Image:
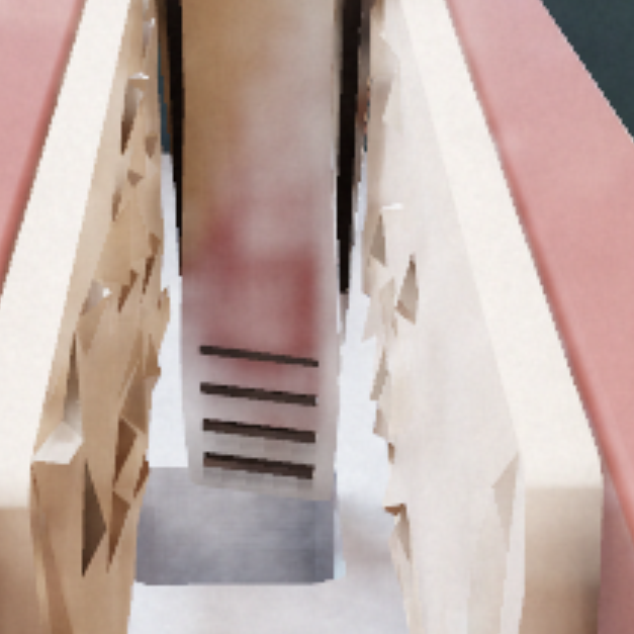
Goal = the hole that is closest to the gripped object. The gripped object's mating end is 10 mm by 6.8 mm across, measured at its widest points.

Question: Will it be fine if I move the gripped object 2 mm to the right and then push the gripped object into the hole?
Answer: Not yet. That move goes the wrong way. Tilt the gripped object's back end 15.0° away from the viewer, pivoting on its leading end. Roll it 8.5° anticlockwise, as seen from its back end. Shift the gripped object 2 mm to the left. Then guide it straight in.
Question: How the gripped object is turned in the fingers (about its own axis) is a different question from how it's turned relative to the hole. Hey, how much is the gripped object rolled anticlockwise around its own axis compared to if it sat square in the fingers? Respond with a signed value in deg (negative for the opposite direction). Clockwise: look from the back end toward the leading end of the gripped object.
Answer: -8.6
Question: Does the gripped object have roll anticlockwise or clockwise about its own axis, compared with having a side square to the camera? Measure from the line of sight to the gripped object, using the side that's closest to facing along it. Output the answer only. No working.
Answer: clockwise
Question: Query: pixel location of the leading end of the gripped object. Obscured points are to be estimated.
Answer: (265, 466)
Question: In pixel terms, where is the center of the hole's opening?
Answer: (232, 522)
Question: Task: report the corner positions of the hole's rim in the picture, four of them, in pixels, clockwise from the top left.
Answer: (131, 467), (335, 466), (346, 584), (114, 585)
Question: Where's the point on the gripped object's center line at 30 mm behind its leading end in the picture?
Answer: (266, 123)
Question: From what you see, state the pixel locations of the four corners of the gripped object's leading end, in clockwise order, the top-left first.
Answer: (206, 424), (338, 439), (330, 512), (190, 494)
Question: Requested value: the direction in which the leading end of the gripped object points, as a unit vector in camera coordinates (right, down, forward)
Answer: [0.01, 0.80, 0.60]
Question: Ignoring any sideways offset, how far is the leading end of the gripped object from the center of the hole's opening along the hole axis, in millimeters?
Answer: 4 mm
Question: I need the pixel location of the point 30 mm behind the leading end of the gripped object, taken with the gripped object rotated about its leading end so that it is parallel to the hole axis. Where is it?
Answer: (262, 57)
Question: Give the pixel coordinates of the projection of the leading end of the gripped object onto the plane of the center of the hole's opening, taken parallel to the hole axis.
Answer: (266, 518)
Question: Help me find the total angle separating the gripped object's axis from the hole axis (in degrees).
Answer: 15.0°
